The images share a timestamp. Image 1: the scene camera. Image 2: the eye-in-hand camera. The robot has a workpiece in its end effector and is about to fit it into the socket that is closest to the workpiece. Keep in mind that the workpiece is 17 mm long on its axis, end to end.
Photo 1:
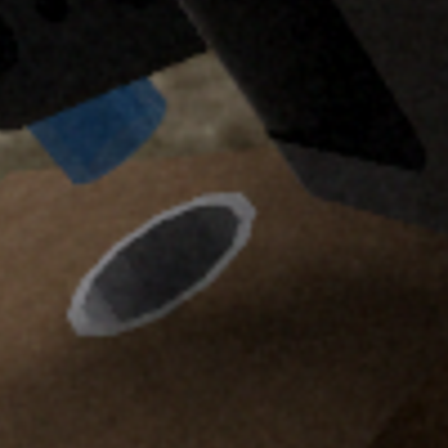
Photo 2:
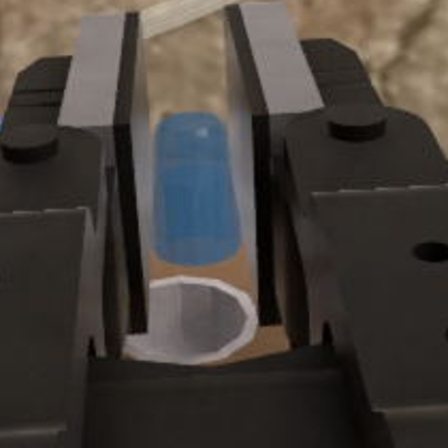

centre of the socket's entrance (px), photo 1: (159, 263)
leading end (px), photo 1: (120, 144)
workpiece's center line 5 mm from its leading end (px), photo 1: (87, 103)
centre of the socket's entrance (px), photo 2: (181, 318)
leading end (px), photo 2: (196, 248)
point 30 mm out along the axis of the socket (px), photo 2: (171, 114)
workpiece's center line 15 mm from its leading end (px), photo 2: (190, 136)
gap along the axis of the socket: 12.0 mm
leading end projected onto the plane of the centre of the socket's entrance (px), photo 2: (199, 326)
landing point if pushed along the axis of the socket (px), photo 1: (185, 244)
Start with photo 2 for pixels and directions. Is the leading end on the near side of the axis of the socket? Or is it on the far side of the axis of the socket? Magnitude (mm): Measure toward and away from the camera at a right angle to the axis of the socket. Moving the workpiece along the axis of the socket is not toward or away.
near side, 1.9 mm
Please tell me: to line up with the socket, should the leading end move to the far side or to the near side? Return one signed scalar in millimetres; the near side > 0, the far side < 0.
-1.9
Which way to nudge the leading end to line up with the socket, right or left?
left
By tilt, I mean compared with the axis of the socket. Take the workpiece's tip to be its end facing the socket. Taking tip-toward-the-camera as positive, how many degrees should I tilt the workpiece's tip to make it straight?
-8 degrees
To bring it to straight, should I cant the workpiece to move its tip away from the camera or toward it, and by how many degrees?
Tip away from the camera, 8°
